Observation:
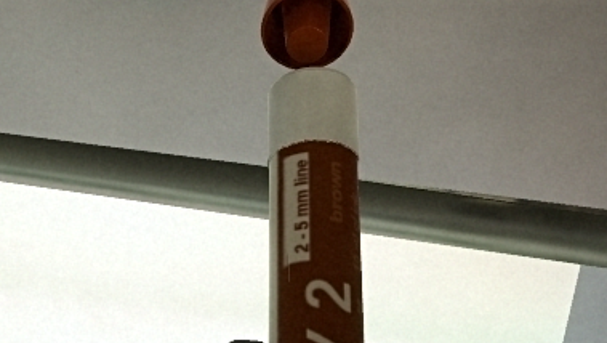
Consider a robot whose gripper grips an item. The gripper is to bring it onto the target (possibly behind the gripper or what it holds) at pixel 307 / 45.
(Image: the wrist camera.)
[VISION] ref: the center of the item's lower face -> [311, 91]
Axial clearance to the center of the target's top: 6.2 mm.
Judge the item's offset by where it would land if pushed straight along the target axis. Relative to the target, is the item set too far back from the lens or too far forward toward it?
Too far back from the lens, 7 mm.

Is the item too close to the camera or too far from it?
Too far

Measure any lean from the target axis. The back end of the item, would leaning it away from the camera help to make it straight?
No

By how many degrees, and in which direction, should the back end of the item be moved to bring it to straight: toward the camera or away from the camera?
21°, toward the camera

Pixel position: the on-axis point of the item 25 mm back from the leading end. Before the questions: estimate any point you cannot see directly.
[314, 201]

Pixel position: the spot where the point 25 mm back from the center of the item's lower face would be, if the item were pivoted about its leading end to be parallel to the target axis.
[313, 170]

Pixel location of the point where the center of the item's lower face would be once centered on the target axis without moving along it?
[307, 62]

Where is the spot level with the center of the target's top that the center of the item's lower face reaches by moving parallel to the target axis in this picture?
[311, 74]

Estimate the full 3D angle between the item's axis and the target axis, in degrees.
21

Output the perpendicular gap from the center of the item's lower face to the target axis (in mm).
7
